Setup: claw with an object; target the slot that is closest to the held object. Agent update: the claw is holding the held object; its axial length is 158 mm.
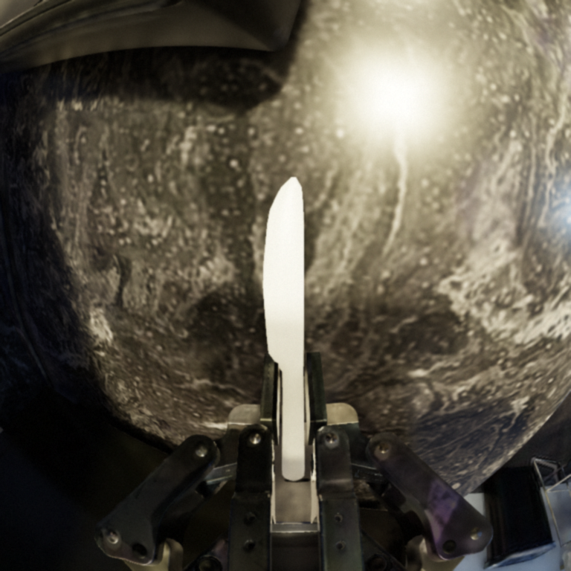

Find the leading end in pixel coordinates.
(293, 479)
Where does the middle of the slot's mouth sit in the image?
(297, 480)
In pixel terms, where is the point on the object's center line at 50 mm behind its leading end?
(291, 420)
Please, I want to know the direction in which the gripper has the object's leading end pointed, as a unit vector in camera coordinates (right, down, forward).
[0.04, 0.96, 0.26]
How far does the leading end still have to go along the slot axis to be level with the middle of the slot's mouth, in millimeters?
0.8 mm
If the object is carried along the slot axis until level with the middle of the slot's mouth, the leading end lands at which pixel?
(293, 480)
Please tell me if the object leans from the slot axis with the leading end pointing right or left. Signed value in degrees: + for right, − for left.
-5
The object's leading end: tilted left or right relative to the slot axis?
Left
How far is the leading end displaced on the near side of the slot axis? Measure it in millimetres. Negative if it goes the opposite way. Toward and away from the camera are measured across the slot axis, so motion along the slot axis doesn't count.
-0.5
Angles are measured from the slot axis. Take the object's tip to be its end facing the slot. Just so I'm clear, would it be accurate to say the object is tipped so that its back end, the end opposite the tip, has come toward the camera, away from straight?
No
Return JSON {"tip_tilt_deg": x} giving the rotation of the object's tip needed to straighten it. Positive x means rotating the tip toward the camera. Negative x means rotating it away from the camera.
{"tip_tilt_deg": -10}
